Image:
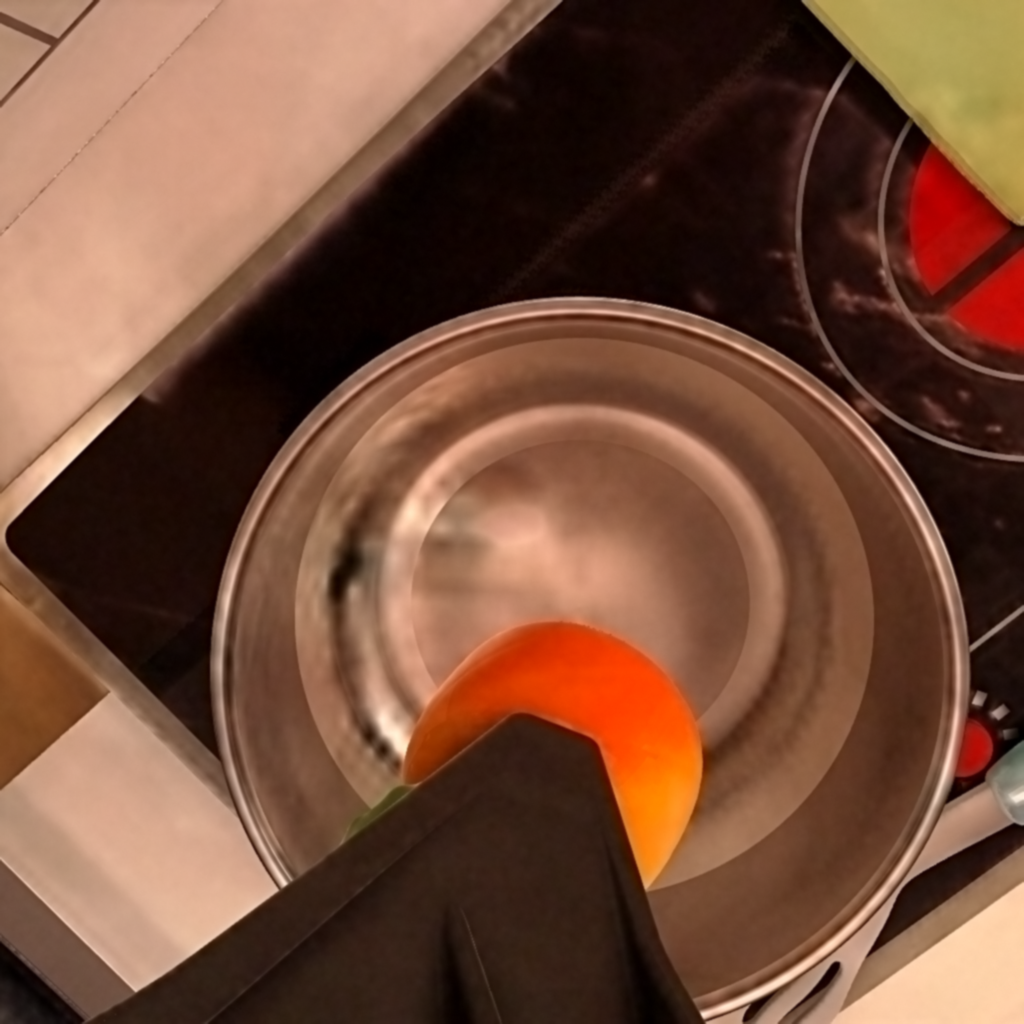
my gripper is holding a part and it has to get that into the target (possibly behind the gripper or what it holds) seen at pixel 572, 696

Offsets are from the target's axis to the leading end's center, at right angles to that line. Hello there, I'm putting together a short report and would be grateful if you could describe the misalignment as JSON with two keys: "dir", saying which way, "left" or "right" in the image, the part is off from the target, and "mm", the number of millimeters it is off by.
{"dir": "right", "mm": 0.7}
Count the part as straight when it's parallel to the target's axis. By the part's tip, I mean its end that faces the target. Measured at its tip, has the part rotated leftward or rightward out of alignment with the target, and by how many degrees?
Rightward, 20°
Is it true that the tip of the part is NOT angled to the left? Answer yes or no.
yes
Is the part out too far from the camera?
Yes
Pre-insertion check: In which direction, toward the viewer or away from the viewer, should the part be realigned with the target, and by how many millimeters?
Toward the viewer, 0.8 mm
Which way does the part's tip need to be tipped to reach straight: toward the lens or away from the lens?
Away from the lens, by 8°.
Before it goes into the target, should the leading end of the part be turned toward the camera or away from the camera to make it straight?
away
